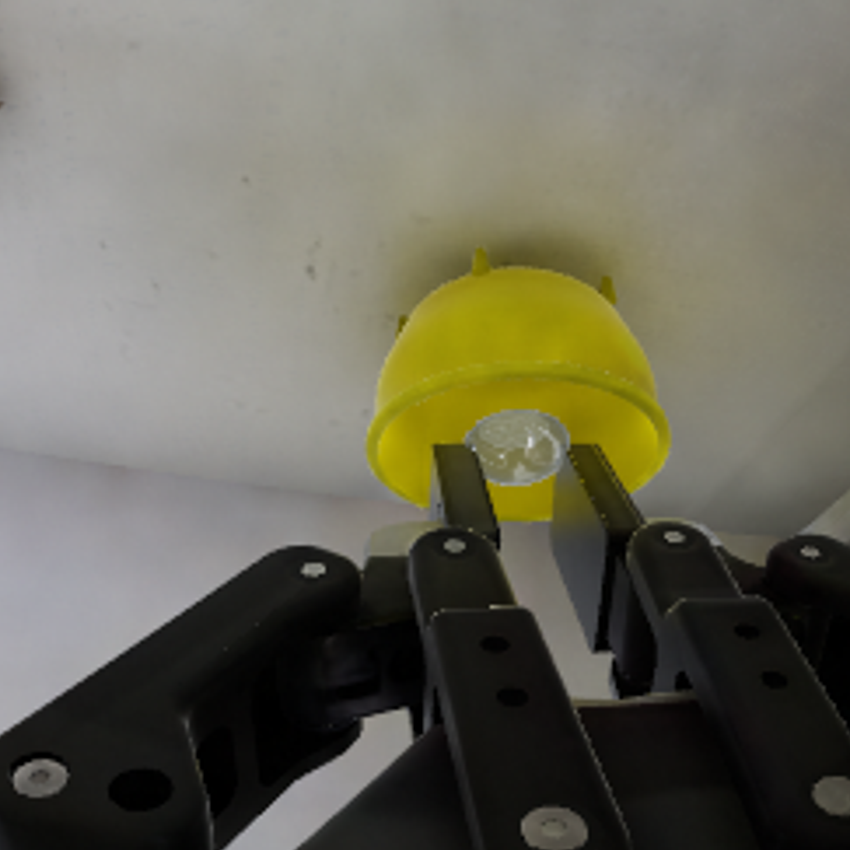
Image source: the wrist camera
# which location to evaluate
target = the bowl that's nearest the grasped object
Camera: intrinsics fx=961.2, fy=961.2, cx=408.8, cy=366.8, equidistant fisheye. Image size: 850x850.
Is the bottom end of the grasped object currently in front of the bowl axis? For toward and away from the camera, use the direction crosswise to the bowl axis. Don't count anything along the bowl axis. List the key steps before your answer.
Leading end at [515, 429], bowl at [518, 458]
Gap along the axis ≈ 2.9 mm
Pushed straight in, it lands at [515, 415]
Its miss has a component of 42.8 px toward the viewer
Scale that way ≈ 2.71 px/mm
Offset = 42.8 / 2.71 = 15.8 mm
So: yes
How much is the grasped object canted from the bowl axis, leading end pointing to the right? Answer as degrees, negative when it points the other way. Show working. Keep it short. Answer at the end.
Leading end at [515, 429]
10 mm back along its center line: [520, 480]
If it were straight, that would be at [517, 479]
The difference has a component of 3.0 px to the right
At about 5.81 px/mm, that's 3.0 / 5.81 = 0.5 mm
Its back end leans asin(0.5 / 10) = 3° that way, so its leading end points to the left
So: -3
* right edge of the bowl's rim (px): [658, 453]
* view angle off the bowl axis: 61°
